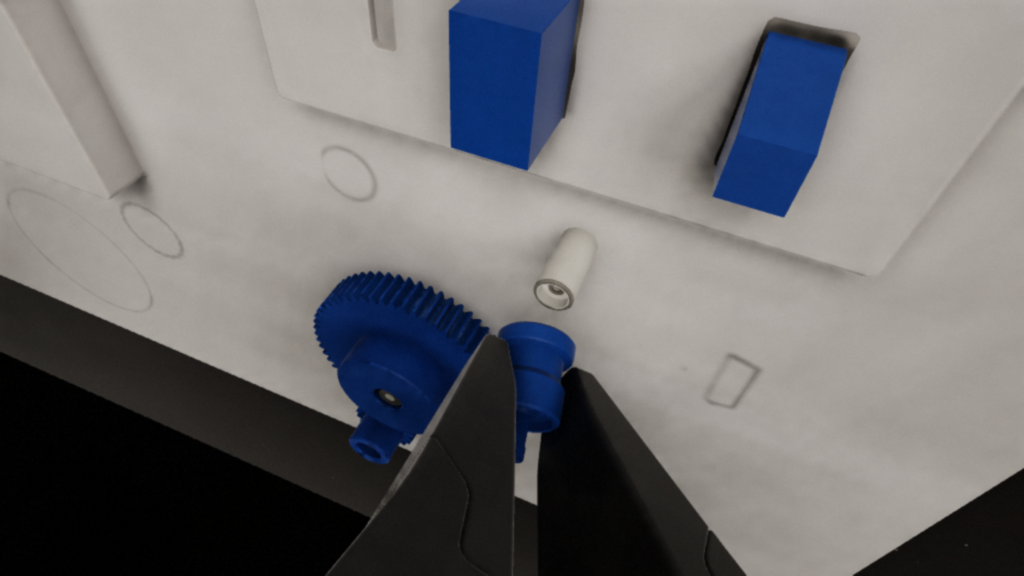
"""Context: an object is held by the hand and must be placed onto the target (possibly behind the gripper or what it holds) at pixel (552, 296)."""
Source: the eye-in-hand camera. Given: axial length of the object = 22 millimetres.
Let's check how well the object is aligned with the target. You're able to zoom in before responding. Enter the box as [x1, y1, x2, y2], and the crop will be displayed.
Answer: [380, 180, 660, 460]
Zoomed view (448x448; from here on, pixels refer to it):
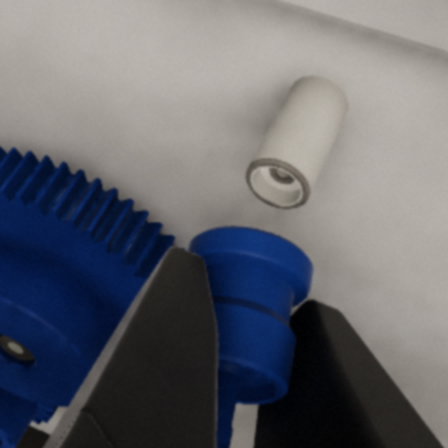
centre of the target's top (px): [276, 186]
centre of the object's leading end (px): [251, 257]
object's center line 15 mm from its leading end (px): [225, 380]
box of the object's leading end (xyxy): [189, 224, 313, 286]
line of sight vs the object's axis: 63 degrees
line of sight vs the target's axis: 50 degrees
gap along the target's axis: 0.0126 m
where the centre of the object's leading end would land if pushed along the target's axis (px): [287, 181]
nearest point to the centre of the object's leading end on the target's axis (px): [239, 261]

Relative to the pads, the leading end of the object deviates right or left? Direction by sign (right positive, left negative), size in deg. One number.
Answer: 0

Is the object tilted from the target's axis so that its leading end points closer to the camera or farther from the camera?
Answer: closer

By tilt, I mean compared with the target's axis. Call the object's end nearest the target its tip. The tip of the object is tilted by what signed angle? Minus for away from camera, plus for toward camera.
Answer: +8°

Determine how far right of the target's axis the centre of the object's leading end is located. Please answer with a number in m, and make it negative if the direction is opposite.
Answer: 0.0010

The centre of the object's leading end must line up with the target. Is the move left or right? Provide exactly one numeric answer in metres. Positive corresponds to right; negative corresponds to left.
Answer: -0.0010

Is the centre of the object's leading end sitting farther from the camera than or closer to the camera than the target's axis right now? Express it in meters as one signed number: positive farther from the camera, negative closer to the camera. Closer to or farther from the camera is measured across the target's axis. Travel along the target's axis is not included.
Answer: -0.0017

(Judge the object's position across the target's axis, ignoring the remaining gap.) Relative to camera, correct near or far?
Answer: Far

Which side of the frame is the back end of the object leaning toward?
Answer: Right
